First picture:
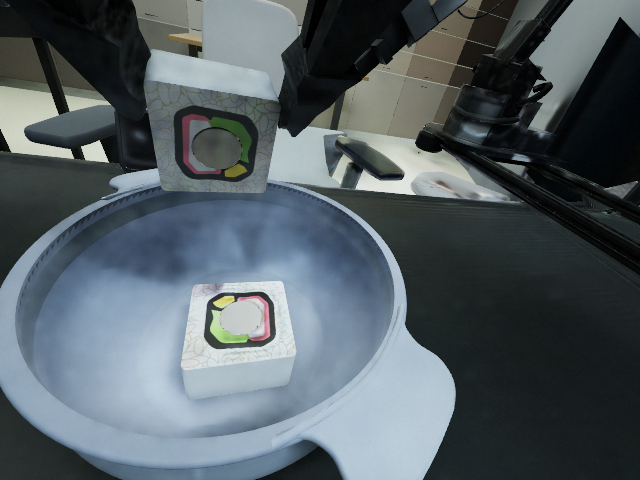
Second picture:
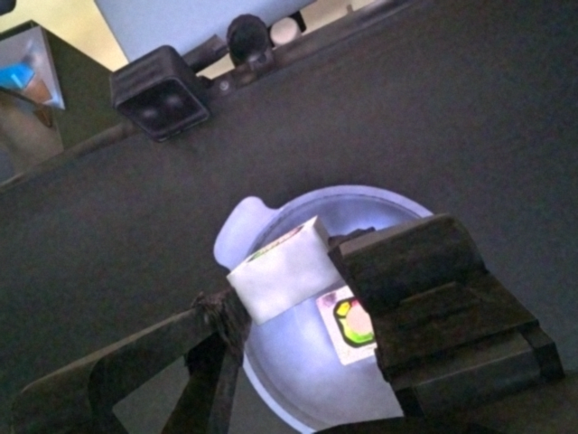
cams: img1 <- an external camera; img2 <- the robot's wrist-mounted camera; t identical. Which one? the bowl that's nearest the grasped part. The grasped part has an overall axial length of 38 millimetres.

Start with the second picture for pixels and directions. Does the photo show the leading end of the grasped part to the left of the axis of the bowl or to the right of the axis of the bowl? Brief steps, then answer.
Leading end at [295, 255], bowl at [347, 313]
Gap along the axis ≈ 12.6 mm
Pushed straight in, it lands at [301, 255]
Its miss has a component of 45.0 px to the left
Scale that way ≈ 2.08 px/mm
Offset = 45.0 / 2.08 = 21.6 mm
Final answer: left

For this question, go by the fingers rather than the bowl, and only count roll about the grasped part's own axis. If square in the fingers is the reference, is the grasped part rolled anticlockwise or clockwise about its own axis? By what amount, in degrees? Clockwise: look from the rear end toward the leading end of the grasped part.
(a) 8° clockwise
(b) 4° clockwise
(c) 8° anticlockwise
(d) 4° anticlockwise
c

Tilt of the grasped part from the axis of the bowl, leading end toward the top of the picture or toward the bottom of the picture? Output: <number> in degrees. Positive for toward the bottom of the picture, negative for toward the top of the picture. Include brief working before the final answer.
Leading end at [295, 255]
30 mm back along its center line: [286, 272]
If it were straight, that would be at [274, 256]
The difference has a component of 15.8 px toward the bottom of the picture
At about 2.7 px/mm, that's 15.8 / 2.7 = 5.9 mm
Its rear end leans asin(5.9 / 30) = 11° that way, so its leading end points toward the top of the picture
Final answer: -11

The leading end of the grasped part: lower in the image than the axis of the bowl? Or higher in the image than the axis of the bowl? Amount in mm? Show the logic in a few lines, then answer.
Leading end at [295, 255], bowl at [347, 313]
Gap along the axis ≈ 12.6 mm
Pushed straight in, it lands at [301, 255]
Its miss has a component of 57.0 px toward the top of the picture
Scale that way ≈ 2.14 px/mm
Offset = 57.0 / 2.14 = 26.6 mm
Final answer: higher, 26.6 mm

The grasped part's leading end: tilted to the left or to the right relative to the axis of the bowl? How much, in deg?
left, 8°

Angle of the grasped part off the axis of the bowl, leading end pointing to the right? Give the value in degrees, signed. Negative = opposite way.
-8
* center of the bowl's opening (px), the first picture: [240, 249]
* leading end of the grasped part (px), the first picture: [215, 174]
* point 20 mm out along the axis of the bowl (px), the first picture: [241, 199]
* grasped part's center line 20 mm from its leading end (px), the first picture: [215, 129]
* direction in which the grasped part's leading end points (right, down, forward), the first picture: [-0.29, 0.63, 0.72]
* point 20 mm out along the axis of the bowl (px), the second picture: [341, 321]
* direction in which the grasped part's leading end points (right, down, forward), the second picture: [0.13, -0.10, 0.99]
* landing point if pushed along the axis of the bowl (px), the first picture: [216, 201]
